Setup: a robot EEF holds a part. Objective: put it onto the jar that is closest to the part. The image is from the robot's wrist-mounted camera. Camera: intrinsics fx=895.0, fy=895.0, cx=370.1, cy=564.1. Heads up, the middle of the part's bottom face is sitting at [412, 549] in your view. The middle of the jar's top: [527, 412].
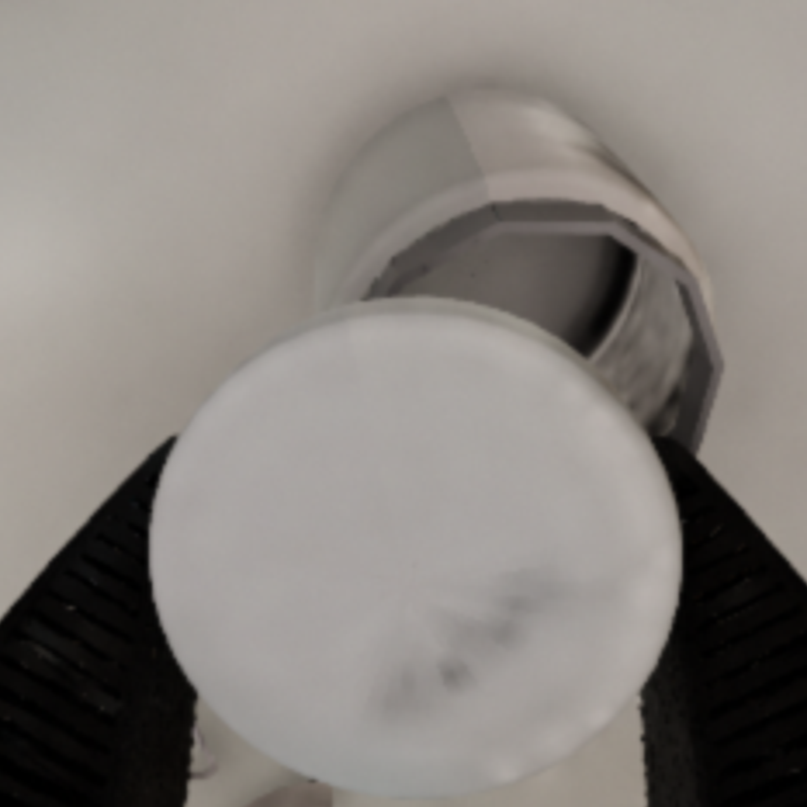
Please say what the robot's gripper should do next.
Tilt the part's tail end 3° to the right and 17° further from the camera, pivoting on its leading end. Move the part 18.3 mm to the right and 0.5 mm nearer to the camera. Then slide it straight on.
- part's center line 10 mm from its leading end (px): [408, 585]
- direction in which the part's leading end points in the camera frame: [0.09, -0.41, 0.91]
